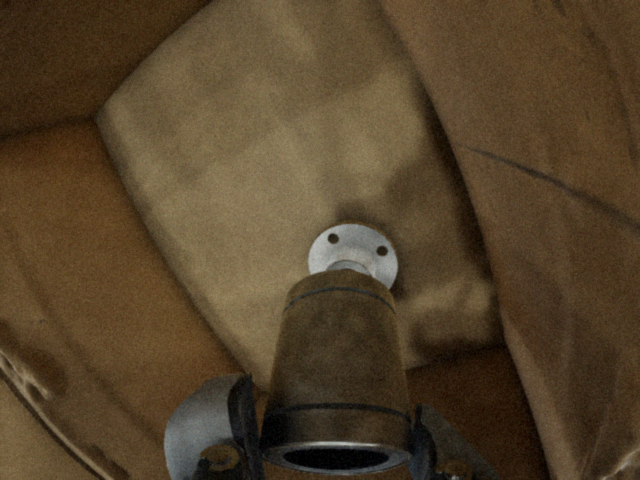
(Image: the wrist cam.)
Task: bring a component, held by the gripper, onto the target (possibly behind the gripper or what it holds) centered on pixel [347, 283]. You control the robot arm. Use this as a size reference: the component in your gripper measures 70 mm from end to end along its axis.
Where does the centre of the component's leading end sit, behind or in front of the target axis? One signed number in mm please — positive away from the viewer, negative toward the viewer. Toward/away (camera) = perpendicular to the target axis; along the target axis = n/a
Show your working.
Leading end at (339, 310), target at (347, 283)
Gap along the axis ≈ 27.1 mm
Pushed straight on, it lands at (347, 281)
Its miss has a component of 2.6 px toward the viewer
Scale that way ≈ 1.57 px/mm
Offset = 2.6 / 1.57 = 1.7 mm
Answer: -1.7

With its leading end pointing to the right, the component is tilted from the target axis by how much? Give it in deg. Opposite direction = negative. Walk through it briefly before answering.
Leading end at (339, 310)
50 mm back along its center line: (337, 411)
If it were straight, that would be at (313, 394)
The difference has a component of 28.9 px to the right
At about 2.87 px/mm, that's 28.9 / 2.87 = 10.1 mm
Its tail end leans asin(10.1 / 50) = 12° that way, so its leading end points to the left
Answer: -12

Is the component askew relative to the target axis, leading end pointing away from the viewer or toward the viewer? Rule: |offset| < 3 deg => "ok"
toward
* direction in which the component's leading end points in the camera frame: [0.05, -0.58, 0.81]
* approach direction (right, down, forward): [0.22, -0.38, 0.90]
